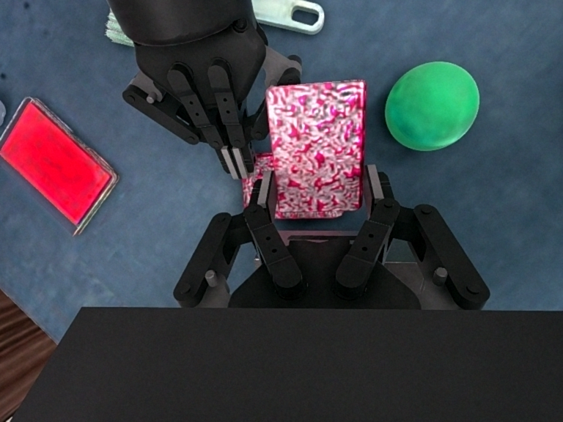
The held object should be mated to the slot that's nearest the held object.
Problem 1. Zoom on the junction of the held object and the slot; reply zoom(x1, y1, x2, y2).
zoom(190, 0, 470, 280)
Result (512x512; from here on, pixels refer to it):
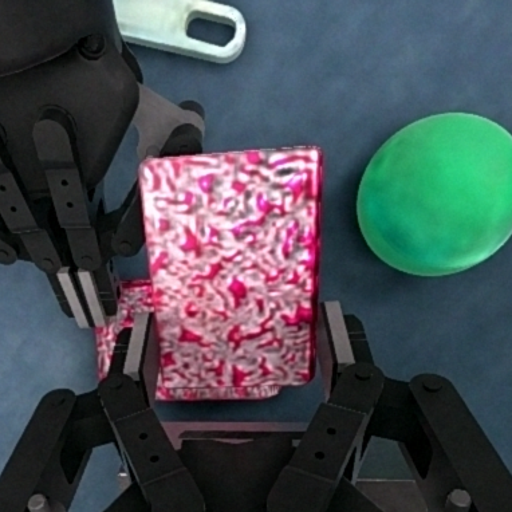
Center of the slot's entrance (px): (250, 435)
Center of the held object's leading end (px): (238, 386)
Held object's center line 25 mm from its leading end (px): (236, 330)
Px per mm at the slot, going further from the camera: 1.3
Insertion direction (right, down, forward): [0.09, 0.87, 0.49]
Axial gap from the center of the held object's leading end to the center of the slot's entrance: 25.2 mm
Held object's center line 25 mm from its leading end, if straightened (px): (236, 330)
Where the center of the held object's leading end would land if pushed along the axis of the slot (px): (240, 437)
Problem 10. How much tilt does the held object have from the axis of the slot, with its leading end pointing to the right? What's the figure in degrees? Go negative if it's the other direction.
0.3
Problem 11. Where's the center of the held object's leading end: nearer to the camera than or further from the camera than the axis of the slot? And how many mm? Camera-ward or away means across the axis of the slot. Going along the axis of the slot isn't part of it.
1.7 mm nearer
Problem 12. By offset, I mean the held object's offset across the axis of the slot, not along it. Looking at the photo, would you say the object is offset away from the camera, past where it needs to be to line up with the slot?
No
